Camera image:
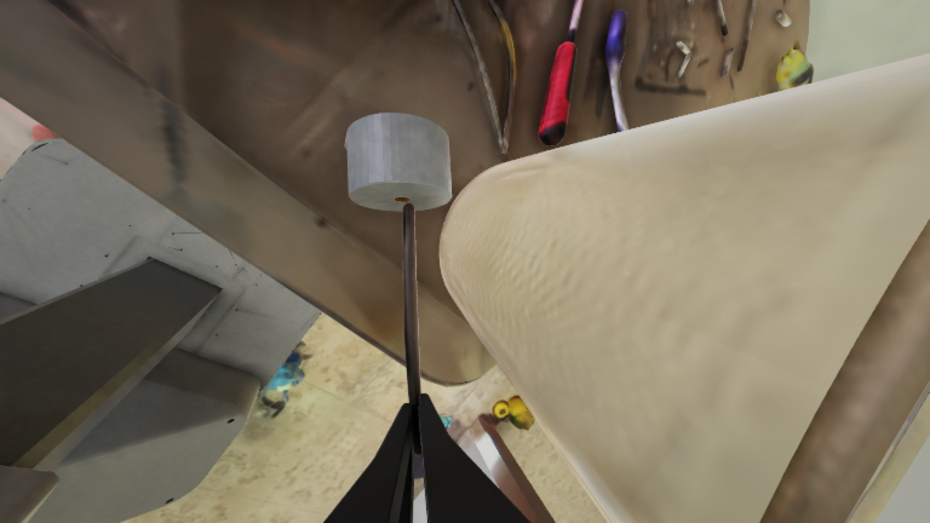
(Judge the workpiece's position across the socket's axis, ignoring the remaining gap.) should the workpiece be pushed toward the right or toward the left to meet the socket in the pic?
toward the left
